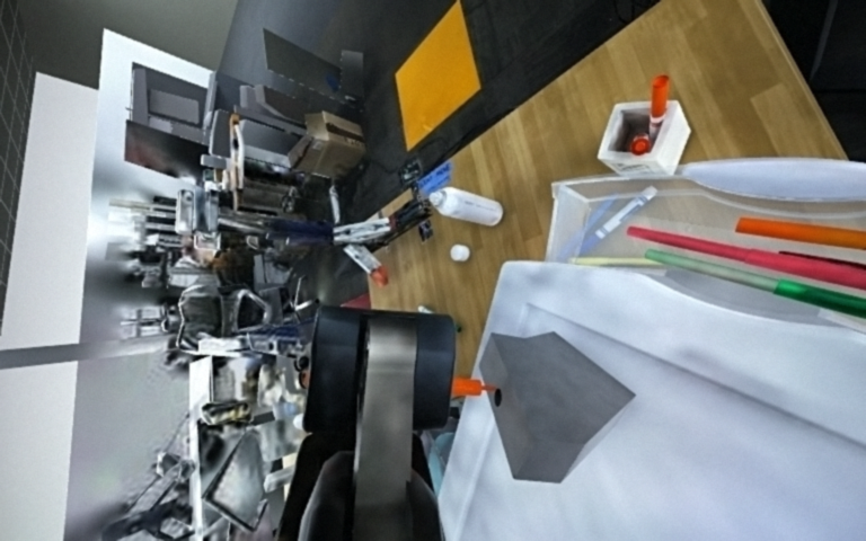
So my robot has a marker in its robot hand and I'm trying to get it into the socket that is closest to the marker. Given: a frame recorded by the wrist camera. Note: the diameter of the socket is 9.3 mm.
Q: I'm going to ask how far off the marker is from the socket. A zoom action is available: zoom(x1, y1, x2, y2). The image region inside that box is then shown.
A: zoom(420, 330, 540, 450)
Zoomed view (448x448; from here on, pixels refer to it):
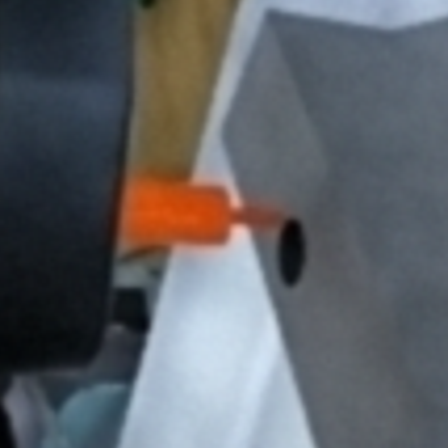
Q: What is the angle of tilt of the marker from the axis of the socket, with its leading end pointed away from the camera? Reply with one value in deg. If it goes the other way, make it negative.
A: -1
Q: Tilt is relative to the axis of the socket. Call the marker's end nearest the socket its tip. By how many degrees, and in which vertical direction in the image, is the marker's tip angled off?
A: 4° up
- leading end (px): [284, 219]
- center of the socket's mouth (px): [291, 251]
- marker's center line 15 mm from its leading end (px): [186, 213]
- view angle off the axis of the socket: 66°
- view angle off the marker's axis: 68°
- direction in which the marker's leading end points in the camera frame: [0.98, 0.12, 0.17]
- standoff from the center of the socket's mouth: 1.2 mm
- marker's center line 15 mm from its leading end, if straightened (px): [187, 205]
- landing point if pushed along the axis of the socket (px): [292, 220]
